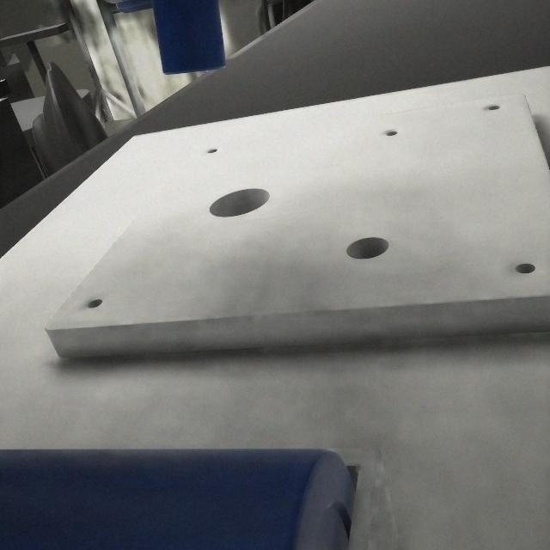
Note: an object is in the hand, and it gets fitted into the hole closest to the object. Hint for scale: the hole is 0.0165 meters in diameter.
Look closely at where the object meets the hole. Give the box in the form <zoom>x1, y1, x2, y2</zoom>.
<zoom>40, 0, 330, 290</zoom>
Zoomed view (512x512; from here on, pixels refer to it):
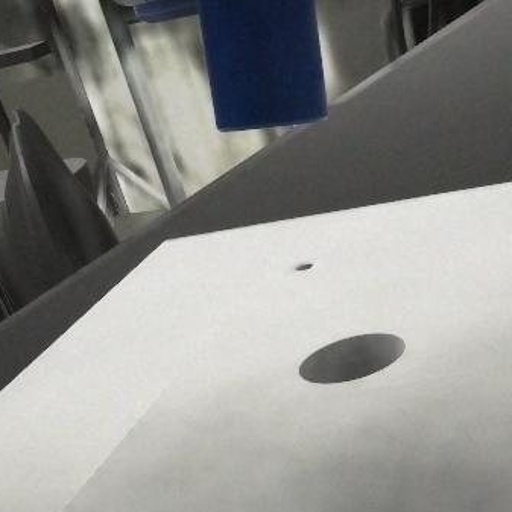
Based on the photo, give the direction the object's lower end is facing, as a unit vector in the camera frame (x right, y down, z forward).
[0.10, 0.94, 0.33]
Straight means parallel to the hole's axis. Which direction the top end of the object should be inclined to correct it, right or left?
It should be inclined to the left.
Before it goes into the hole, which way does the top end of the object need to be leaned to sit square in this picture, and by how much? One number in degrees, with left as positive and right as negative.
8.7°
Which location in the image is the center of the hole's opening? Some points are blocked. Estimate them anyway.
(352, 357)
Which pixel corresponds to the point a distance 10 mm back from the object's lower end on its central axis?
(262, 49)
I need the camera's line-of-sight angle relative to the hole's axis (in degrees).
67.8°
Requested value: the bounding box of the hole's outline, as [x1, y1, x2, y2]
[299, 333, 404, 382]
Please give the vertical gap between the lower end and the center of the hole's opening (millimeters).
35.5 mm
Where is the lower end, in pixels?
(273, 126)
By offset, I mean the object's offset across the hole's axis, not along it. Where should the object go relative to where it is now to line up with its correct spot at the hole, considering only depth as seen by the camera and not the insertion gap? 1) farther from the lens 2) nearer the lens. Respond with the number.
2
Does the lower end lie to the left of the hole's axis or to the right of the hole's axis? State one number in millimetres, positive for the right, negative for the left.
-1.7
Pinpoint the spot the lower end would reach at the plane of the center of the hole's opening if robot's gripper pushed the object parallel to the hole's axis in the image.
(340, 355)
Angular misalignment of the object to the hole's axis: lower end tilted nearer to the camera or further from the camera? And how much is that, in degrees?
Nearer, 9.7°
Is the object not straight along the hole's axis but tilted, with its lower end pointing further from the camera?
No
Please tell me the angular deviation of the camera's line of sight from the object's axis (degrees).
88.9°
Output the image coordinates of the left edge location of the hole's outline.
(299, 372)
